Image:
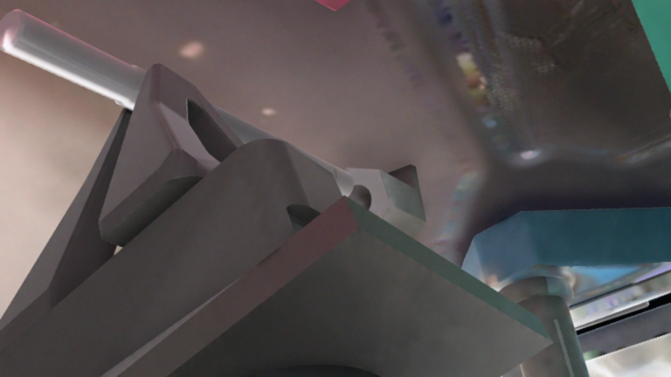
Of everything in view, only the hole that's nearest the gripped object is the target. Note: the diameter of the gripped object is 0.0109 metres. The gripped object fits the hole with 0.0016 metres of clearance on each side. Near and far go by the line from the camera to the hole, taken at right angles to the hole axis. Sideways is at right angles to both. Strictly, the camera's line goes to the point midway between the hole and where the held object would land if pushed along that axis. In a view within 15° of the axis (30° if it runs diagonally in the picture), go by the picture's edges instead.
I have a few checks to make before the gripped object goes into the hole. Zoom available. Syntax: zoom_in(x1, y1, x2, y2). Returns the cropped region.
zoom_in(310, 150, 440, 280)
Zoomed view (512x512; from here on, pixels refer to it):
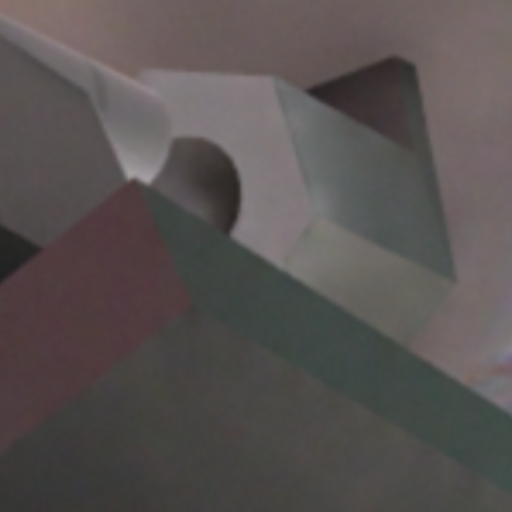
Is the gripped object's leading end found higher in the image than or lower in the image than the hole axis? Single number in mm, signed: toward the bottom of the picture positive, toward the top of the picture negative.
-3.2
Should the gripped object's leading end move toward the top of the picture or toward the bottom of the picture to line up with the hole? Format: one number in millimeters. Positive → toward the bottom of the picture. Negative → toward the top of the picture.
3.2
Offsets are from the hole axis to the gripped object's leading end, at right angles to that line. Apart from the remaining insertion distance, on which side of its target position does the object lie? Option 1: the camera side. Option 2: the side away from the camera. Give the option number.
1
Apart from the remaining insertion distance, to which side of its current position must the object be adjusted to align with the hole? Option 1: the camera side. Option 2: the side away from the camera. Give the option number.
2
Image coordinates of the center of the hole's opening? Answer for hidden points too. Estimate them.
(180, 203)
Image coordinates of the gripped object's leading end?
(125, 142)
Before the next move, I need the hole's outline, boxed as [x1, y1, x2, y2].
[120, 135, 241, 272]
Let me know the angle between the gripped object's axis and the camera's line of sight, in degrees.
35
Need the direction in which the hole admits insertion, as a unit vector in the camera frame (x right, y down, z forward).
[0.54, 0.25, 0.81]
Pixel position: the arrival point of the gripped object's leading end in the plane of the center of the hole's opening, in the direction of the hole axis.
(250, 201)
